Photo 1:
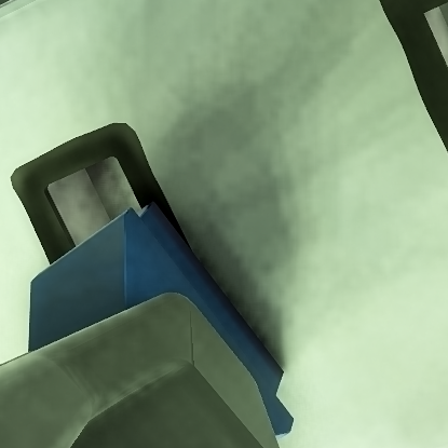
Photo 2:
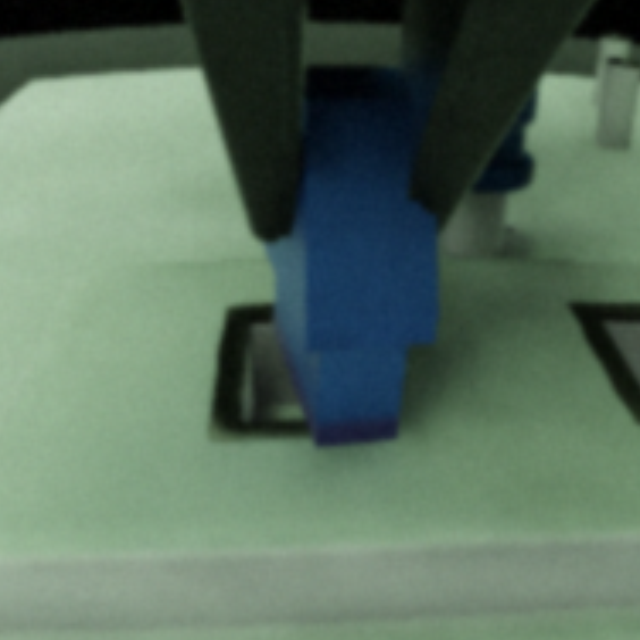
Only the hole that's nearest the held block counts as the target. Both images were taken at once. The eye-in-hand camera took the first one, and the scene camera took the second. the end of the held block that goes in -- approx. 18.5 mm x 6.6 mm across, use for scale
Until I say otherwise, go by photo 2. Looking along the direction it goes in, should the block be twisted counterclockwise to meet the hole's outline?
No.
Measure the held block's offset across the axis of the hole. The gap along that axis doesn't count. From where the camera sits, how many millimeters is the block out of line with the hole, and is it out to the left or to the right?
4.0 mm, to the right
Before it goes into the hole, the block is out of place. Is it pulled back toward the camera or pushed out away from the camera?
Pulled back
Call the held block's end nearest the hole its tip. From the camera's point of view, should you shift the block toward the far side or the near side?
The far side
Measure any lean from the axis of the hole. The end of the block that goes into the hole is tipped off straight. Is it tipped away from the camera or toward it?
away
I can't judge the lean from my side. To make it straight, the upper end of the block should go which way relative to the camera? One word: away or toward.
away
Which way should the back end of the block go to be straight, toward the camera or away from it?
Away from the camera, by 2.6°.
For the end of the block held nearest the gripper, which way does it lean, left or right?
right
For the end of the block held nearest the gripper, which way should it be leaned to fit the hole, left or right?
left
